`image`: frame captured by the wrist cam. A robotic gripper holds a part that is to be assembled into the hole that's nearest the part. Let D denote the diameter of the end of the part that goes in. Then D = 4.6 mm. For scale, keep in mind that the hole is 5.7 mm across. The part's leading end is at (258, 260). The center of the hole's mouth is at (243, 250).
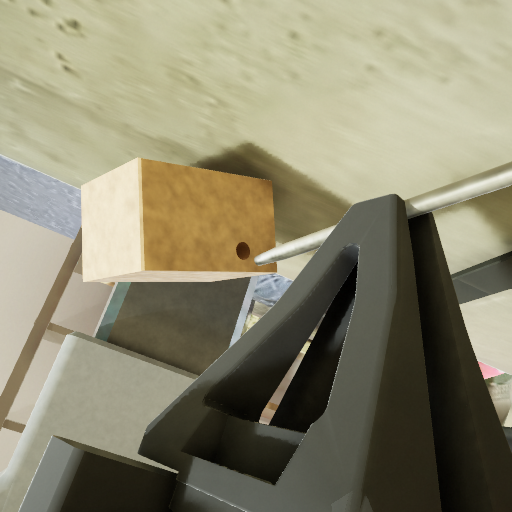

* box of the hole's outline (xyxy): [236, 241, 250, 260]
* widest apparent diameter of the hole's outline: 18 px
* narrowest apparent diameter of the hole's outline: 14 px
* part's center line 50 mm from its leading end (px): (386, 216)
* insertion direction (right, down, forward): [-0.67, 0.12, 0.74]
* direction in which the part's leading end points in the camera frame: [-0.63, 0.23, 0.74]
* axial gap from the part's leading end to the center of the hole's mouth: 1.9 mm
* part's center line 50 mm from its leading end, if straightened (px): (393, 238)
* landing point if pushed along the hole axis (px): (254, 261)
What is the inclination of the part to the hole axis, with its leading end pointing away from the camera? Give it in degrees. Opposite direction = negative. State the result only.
1
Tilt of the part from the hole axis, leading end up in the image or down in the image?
down
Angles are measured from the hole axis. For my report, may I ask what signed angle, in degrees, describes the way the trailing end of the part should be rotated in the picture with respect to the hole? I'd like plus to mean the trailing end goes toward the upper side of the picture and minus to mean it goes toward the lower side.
-7°
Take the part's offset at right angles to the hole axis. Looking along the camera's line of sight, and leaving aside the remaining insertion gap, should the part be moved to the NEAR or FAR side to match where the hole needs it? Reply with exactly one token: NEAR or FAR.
NEAR
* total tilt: 7°
